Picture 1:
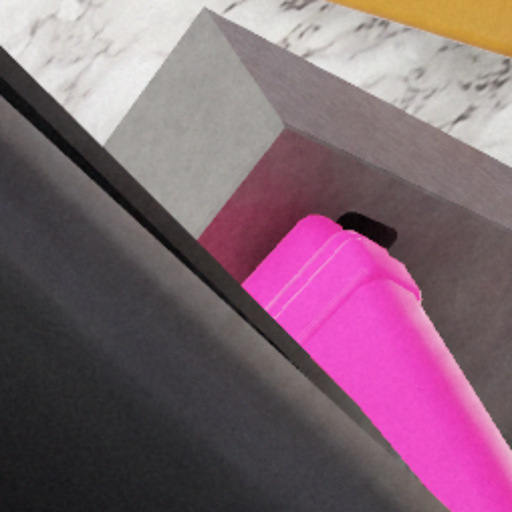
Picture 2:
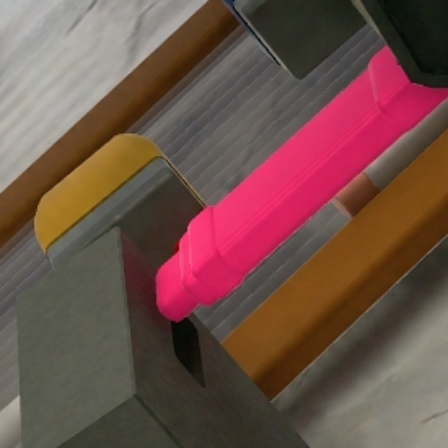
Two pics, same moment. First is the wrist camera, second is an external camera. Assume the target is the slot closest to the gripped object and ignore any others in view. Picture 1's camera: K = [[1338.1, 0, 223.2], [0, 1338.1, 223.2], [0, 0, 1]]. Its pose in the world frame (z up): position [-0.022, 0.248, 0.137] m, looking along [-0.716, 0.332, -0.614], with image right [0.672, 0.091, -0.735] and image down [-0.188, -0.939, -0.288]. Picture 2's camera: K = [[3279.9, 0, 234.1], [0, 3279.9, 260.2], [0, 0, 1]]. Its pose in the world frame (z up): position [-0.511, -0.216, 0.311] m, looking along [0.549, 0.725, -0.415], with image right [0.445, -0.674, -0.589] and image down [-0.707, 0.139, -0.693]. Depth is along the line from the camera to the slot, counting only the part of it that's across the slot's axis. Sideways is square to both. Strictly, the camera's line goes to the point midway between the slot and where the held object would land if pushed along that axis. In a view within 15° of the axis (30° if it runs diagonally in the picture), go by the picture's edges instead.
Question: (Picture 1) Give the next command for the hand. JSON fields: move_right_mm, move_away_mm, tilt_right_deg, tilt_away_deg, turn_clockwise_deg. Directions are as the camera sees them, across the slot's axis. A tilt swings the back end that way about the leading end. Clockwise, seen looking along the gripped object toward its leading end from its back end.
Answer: {"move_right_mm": 1.6, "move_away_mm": 9.9, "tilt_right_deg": 3, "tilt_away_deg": 7, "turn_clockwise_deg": -4}
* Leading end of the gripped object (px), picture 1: [278, 264]
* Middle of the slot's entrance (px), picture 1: [312, 295]
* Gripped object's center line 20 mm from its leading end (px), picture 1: [329, 365]
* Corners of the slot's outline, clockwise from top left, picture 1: [347, 208], [402, 232], [280, 375], [222, 358]
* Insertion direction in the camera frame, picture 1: [-0.35, -0.61, 0.71]
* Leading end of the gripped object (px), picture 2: [162, 301]
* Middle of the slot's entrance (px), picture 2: [186, 341]
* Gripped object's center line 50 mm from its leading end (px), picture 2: [334, 147]
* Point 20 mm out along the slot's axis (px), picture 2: [262, 290]
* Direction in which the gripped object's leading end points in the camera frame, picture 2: [-0.72, 0.64, 0.26]
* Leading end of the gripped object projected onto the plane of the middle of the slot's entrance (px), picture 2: [158, 304]
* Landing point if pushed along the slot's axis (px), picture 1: [275, 259]
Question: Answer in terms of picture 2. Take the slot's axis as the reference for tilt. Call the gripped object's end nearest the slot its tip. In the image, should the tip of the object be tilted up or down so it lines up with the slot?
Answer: up
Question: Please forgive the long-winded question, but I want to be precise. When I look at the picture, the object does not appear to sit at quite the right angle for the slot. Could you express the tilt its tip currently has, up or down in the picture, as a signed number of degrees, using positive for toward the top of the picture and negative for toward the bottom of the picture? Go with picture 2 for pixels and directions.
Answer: -7°
